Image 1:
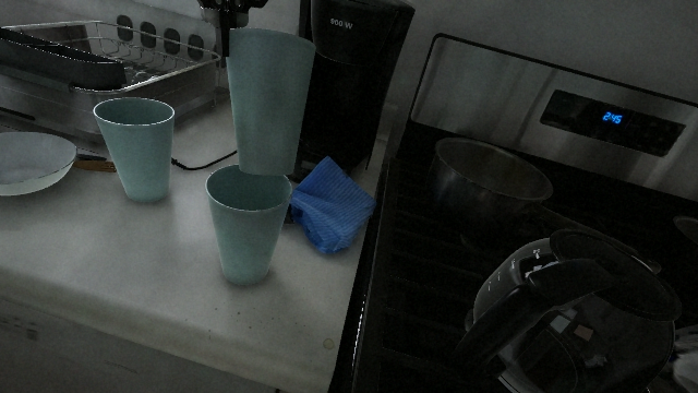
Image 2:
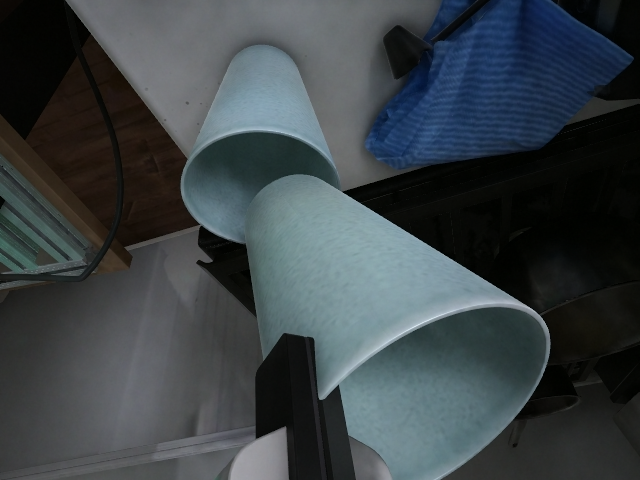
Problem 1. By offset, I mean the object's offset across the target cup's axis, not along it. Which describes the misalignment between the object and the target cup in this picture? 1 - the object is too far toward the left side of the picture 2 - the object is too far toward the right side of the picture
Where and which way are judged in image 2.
2
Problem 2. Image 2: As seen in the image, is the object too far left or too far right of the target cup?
Too far right
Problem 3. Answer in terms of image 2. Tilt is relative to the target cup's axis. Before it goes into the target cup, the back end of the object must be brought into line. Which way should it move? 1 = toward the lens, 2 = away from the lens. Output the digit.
2
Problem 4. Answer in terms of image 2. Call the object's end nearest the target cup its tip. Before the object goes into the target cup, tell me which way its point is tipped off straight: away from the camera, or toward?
Away
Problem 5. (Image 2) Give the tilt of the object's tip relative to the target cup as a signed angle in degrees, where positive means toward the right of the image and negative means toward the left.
-15.2°
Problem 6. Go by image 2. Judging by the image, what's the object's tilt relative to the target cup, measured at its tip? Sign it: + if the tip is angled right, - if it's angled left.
-15.2°
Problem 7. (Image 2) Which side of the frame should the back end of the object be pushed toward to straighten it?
Left
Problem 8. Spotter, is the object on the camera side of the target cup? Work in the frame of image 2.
No
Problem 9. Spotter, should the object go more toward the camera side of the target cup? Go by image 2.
Yes
